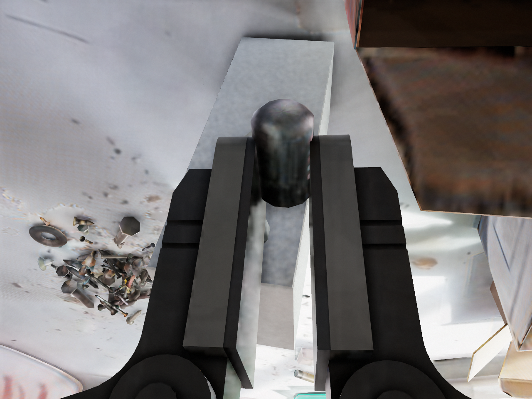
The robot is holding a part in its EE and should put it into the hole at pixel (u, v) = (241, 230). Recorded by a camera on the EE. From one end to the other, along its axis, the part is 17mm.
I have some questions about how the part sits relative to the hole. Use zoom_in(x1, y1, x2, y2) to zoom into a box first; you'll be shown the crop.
zoom_in(150, 100, 400, 350)
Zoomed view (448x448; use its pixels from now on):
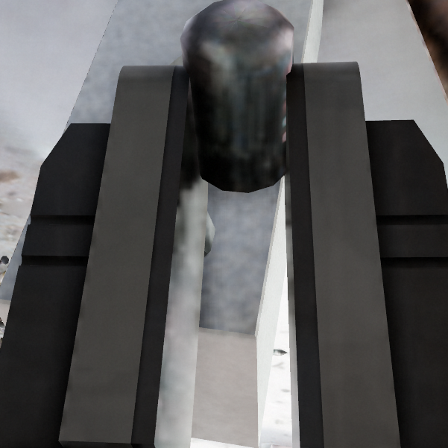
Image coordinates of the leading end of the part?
(243, 157)
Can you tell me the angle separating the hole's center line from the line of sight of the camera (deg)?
36°
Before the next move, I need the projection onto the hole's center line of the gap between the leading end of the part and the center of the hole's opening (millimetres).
17.1 mm
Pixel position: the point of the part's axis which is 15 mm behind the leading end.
(237, 40)
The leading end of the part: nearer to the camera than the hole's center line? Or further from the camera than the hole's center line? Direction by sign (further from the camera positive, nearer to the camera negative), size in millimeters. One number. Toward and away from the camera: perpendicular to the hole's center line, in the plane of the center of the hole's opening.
-3.6
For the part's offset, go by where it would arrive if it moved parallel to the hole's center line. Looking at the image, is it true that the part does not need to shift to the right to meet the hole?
Yes
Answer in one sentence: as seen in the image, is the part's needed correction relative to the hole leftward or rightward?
Its needed correction is leftward.
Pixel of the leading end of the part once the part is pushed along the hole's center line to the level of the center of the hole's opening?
(246, 250)
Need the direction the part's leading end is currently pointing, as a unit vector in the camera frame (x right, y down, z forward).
[0.07, 0.69, 0.72]
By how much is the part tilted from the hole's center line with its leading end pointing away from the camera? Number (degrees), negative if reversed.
-4
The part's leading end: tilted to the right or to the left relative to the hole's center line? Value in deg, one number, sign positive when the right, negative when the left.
0
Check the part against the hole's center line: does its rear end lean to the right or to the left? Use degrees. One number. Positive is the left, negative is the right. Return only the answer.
0
